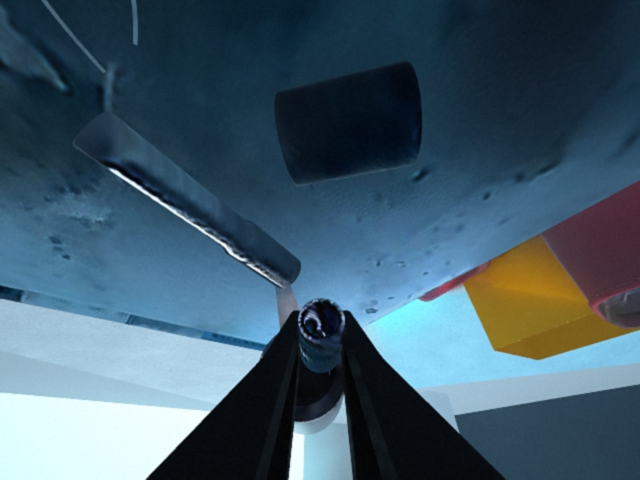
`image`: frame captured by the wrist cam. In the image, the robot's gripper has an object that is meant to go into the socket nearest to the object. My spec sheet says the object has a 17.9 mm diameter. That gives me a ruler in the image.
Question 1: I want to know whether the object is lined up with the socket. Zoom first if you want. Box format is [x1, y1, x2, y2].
[270, 310, 410, 450]
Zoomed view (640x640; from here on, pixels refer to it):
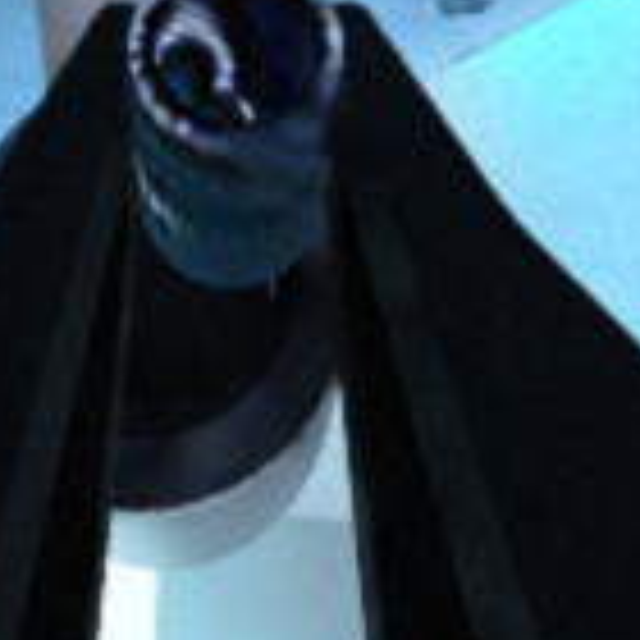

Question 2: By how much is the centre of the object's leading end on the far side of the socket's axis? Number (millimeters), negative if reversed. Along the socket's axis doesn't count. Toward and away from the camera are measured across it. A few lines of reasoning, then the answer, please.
Leading end at (231, 187), socket at (150, 260)
Gap along the axis ≈ 0.4 mm
Pushed straight in, it lands at (231, 189)
Its miss has a component of 60.6 px away from the camera
Scale that way ≈ 10.98 px/mm
Offset = 60.6 / 10.98 = 5.5 mm
Answer: 5.5

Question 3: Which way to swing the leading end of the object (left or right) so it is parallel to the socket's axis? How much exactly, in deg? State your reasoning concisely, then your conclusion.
Leading end at (231, 187)
30 mm back along its center line: (235, 53)
If it were straight, that would be at (228, 51)
The difference has a component of 6.5 px right
At about 12.76 px/mm, that's 6.5 / 12.76 = 0.5 mm
Its tail end leans asin(0.5 / 30) = 1° that way, so its leading end points left
Answer: right, 1 degree
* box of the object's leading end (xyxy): [138, 97, 323, 288]
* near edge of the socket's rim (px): (161, 405)
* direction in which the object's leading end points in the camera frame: [-0.01, 0.68, 0.74]
